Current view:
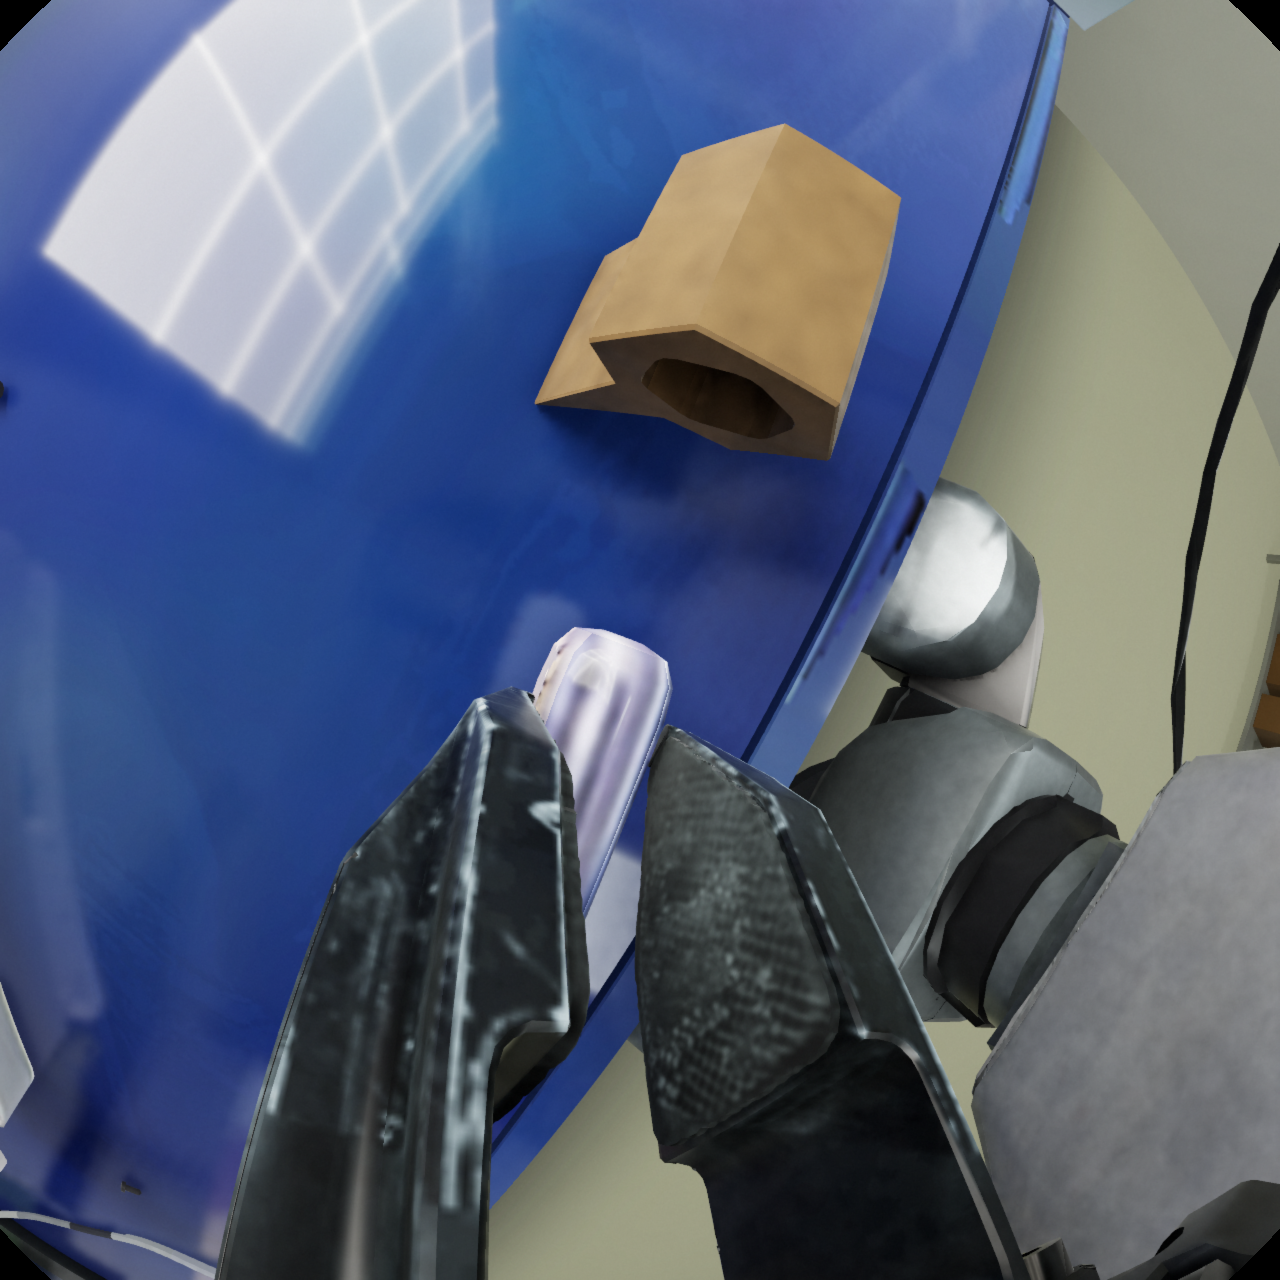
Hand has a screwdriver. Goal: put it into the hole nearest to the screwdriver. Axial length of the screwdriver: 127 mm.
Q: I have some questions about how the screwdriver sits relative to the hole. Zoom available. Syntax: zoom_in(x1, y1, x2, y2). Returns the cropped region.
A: zoom_in(380, 330, 910, 860)
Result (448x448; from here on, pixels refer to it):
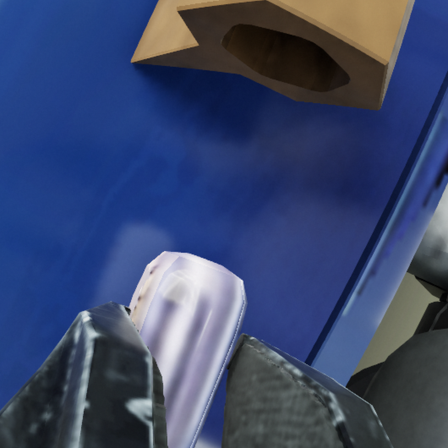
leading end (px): [205, 259]
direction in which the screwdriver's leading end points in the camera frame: [0.35, -0.94, 0.03]
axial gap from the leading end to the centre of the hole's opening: 0.034 m
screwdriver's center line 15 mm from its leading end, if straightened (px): [172, 348]
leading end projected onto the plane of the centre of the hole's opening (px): [281, 65]
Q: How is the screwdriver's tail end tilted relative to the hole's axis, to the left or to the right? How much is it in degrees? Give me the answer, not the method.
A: 0°
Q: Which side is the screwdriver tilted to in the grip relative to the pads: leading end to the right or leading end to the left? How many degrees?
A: left, 1°
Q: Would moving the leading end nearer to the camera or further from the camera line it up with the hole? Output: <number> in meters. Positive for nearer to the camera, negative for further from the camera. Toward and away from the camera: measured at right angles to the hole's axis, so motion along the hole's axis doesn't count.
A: 0.003
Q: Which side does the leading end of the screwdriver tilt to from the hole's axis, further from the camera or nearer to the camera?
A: further
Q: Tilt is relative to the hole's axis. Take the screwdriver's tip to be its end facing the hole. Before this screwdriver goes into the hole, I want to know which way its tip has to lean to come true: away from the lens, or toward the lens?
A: Toward the lens
